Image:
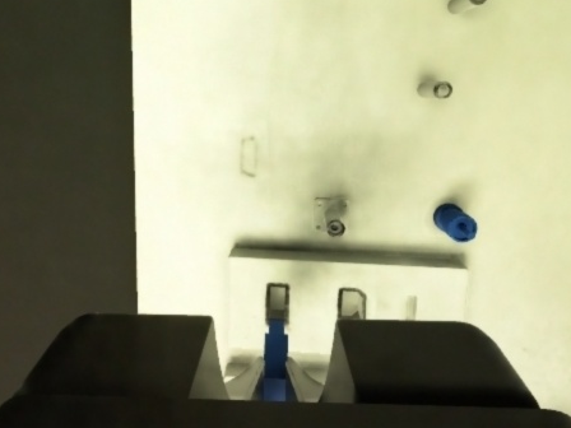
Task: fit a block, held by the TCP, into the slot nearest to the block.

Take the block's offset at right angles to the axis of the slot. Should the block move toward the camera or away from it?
toward
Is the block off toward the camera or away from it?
away
